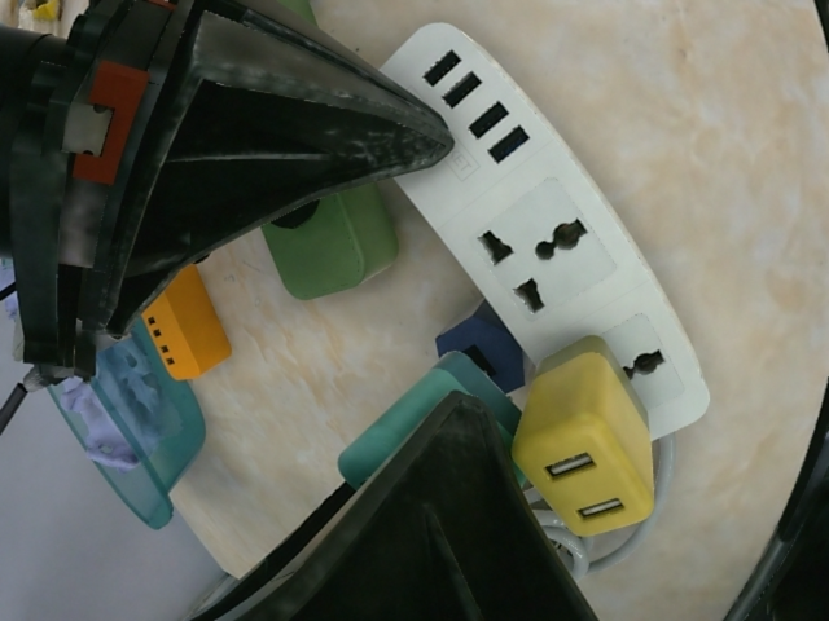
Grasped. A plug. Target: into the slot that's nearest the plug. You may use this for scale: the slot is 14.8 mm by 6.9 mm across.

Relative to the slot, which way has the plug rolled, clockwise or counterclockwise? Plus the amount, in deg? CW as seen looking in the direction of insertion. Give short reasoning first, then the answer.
Across its leading end, its midline runs from (481, 372) to (509, 400)
Matched to the slot, that would run from (484, 370) to (506, 402)
So it's rolled about 12° counterclockwise
=> 12 deg counterclockwise
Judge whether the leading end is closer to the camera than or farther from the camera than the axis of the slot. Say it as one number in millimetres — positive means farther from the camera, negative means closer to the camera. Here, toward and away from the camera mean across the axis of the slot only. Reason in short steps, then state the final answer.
Leading end at (495, 386), slot at (479, 362)
Gap along the axis ≈ 13.8 mm
Pushed straight in, it lands at (504, 367)
Its miss has a component of 7.6 px closer to the camera
Scale that way ≈ 2.18 px/mm
Offset = 7.6 / 2.18 = 3.5 mm
=> -3.5
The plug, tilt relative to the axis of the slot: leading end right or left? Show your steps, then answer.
Leading end at (495, 386)
10 mm back along its center line: (485, 401)
If it were straight, that would be at (487, 402)
The difference has a component of 2.8 px left
At about 2.99 px/mm, that's 2.8 / 2.99 = 0.9 mm
Its tail end leans asin(0.9 / 10) = 5° that way, so its leading end points right
=> Right
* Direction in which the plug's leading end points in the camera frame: [0.49, -0.33, 0.81]
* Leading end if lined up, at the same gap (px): (468, 381)
